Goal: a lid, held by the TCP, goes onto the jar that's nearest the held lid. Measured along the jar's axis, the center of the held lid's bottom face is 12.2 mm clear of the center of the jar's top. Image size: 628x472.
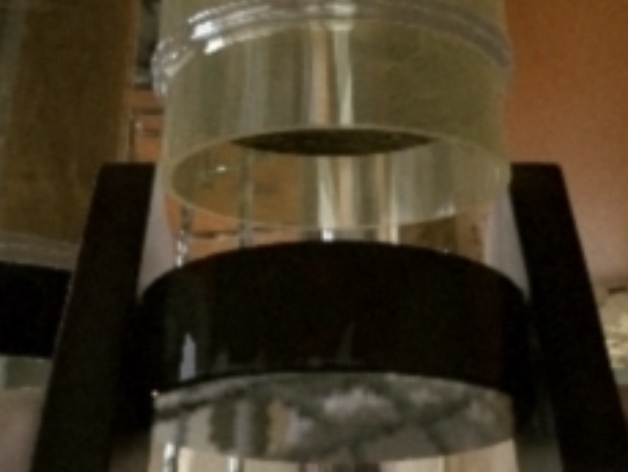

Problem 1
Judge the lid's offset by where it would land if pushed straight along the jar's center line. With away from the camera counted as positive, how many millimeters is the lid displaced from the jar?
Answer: 9.7 mm
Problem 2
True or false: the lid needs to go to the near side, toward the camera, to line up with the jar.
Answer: True
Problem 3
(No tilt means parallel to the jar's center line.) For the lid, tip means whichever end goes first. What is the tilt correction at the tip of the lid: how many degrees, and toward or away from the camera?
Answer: 8° toward the camera
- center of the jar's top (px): (334, 185)
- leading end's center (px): (332, 311)
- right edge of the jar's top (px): (510, 183)
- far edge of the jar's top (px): (334, 230)
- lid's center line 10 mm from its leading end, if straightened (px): (333, 405)
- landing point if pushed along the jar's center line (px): (331, 208)
